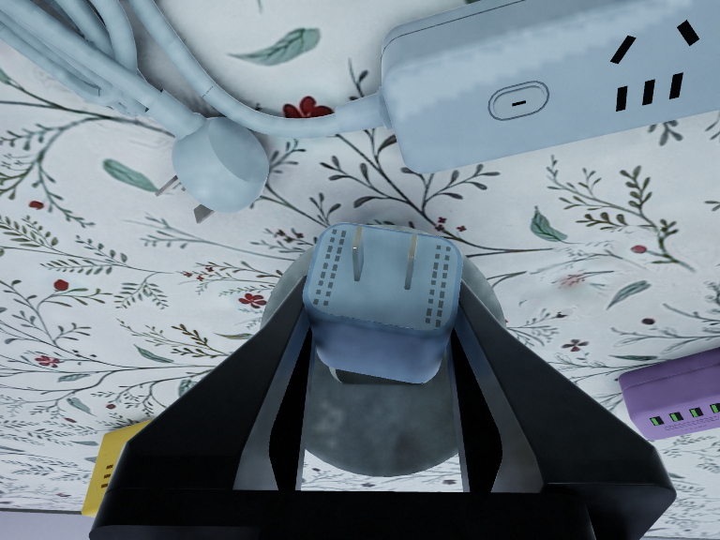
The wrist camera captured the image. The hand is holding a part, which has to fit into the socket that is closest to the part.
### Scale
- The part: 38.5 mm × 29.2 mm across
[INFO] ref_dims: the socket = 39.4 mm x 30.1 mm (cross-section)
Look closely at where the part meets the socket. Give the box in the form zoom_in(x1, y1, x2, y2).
zoom_in(270, 210, 530, 470)
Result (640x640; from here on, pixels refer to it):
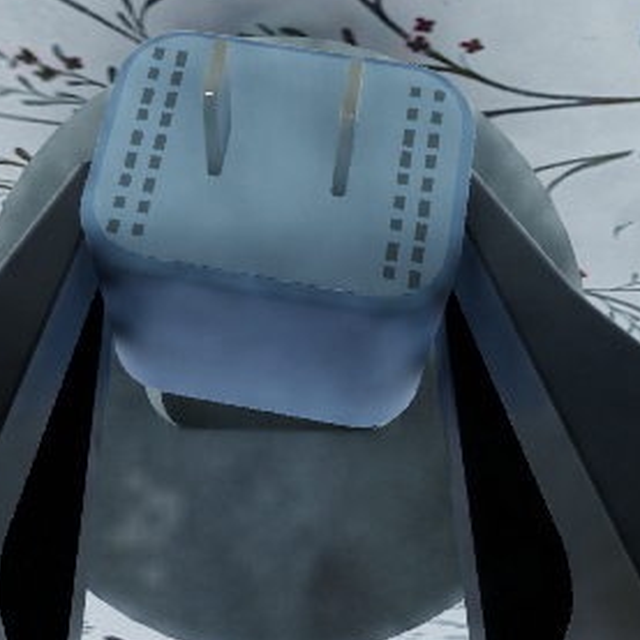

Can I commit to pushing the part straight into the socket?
No. Tilt the part's tail end 14 degrees toward the bottom of the picture, pivoting on its leading end. Turn it 10 degrees anticlockwise, as seen from its tail end. Then push it straight in.
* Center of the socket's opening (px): x=276, y=327
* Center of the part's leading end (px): x=275, y=304
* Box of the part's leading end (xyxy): [104, 181, 437, 441]
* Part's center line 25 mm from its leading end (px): x=278, y=219
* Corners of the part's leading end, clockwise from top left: x=155, y=181, x=437, y=228, x=409, y=441, x=104, y=384
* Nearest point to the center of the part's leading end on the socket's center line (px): x=278, y=302
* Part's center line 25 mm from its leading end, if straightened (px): x=276, y=273
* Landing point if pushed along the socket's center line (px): x=274, y=328
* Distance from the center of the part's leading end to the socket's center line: 0.4 mm
